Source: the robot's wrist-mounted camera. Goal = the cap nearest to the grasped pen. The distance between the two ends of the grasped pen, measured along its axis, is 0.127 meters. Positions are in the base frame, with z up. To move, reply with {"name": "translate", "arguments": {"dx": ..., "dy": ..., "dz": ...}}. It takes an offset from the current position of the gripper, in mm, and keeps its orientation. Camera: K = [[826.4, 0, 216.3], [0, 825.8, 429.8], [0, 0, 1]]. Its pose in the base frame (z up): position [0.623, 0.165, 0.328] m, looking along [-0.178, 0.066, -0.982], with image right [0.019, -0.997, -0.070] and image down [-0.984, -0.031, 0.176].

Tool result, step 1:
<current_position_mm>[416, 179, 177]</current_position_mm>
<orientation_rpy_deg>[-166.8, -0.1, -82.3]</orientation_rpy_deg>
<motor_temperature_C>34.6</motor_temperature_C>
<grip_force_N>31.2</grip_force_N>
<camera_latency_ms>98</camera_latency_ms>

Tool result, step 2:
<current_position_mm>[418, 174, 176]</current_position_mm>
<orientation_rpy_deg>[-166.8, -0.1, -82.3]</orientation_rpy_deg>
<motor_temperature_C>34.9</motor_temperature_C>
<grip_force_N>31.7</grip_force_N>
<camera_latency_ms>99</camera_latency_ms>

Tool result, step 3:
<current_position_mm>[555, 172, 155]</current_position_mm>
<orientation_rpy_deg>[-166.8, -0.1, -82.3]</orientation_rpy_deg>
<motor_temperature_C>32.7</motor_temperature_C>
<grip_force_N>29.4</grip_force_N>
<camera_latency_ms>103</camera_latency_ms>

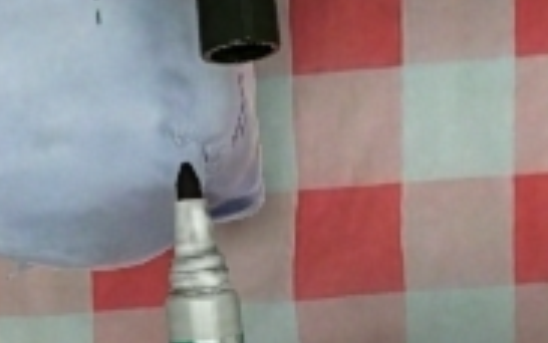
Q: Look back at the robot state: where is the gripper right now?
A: [555, 172, 155]
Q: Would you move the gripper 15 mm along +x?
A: {"name": "translate", "arguments": {"dx": 15, "dy": 0, "dz": 0}}
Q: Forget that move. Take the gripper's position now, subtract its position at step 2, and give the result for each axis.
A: [137, -2, -21]
